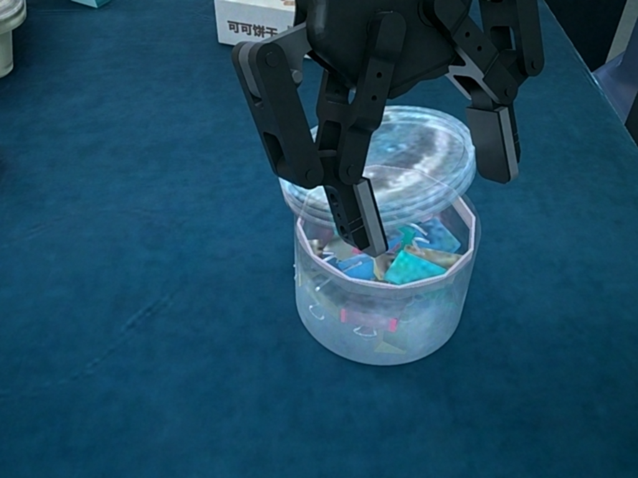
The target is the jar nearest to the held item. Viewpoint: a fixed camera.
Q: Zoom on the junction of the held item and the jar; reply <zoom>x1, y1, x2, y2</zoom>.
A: <zoom>220, 10, 550, 340</zoom>
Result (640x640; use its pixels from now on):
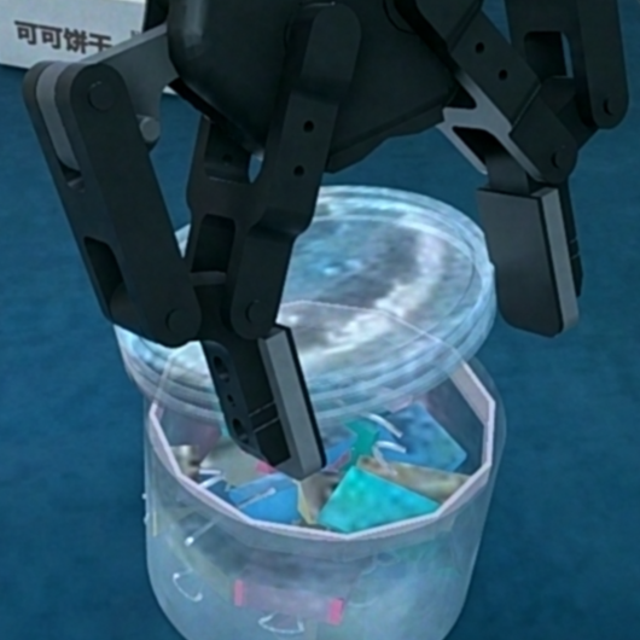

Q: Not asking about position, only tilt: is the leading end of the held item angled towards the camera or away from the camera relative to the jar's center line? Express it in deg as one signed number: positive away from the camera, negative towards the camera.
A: -5

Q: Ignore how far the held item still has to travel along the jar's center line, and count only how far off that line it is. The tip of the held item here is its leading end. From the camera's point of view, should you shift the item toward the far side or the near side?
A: The near side

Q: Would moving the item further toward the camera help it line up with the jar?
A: Yes

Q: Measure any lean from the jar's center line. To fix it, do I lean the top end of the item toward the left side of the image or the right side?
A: Right side
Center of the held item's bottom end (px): (304, 316)
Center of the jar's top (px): (323, 407)
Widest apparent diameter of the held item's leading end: 377 px
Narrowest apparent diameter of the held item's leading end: 202 px
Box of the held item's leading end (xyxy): [123, 221, 495, 432]
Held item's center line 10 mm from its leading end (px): (299, 284)
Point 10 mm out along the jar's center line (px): (326, 380)
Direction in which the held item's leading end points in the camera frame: [0.20, 0.78, 0.60]
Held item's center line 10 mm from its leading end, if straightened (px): (307, 286)
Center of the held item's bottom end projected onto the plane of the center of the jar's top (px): (300, 361)
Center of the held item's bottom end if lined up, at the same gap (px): (328, 362)
